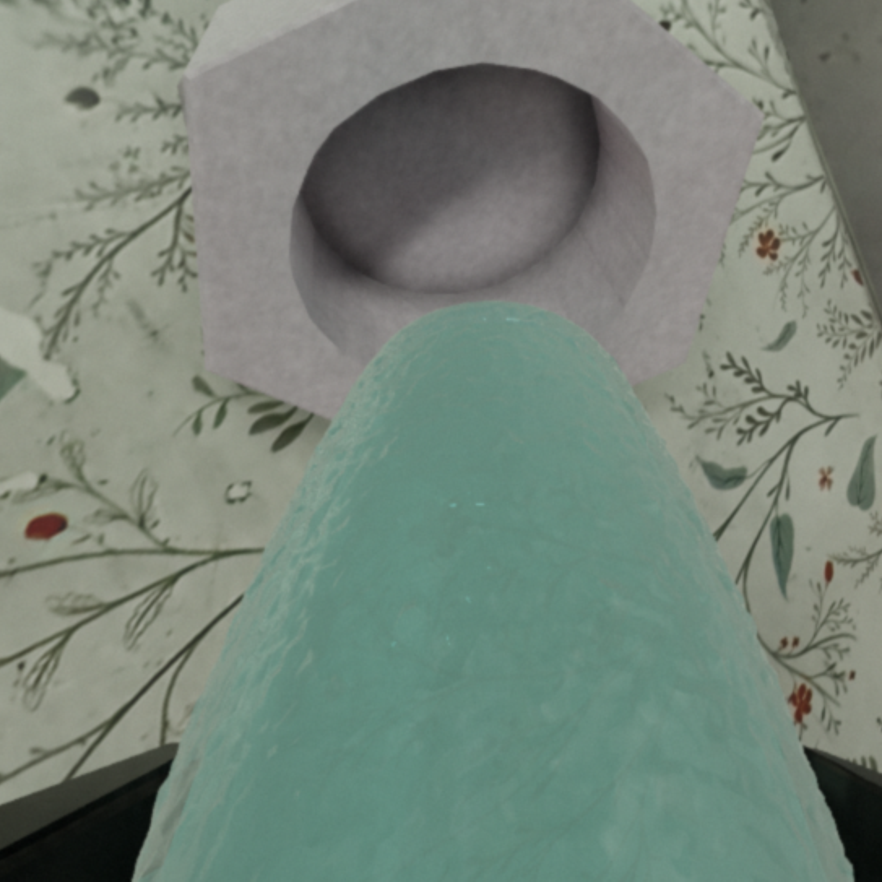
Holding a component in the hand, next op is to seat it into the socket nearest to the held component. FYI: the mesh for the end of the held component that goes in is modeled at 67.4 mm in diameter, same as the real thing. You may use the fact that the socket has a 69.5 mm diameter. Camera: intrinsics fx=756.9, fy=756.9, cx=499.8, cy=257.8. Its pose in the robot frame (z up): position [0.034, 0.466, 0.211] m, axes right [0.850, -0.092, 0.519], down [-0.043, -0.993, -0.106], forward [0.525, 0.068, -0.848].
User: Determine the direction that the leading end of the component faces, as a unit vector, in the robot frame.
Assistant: [0.46, 0.58, -0.67]
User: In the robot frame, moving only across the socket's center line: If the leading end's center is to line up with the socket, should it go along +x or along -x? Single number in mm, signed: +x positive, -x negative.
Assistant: -8
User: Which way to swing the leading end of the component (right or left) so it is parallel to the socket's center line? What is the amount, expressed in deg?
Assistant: 10 degrees left
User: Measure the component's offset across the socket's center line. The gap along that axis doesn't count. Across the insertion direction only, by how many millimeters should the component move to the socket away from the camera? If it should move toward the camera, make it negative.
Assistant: -32 mm
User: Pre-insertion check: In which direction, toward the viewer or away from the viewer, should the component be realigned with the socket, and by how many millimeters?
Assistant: Toward the viewer, 32 mm
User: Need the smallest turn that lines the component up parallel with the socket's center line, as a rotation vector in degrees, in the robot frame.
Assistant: [-3, 8, 5]
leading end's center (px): (492, 403)
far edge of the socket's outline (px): (517, 380)
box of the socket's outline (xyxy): [289, 64, 655, 389]
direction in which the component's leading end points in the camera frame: [-0.01, -0.52, 0.85]
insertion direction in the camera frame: [-0.19, -0.51, 0.84]
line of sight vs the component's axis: 42 degrees
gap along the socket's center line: 8 mm
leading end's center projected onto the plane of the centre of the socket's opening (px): (485, 379)
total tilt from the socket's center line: 10 degrees
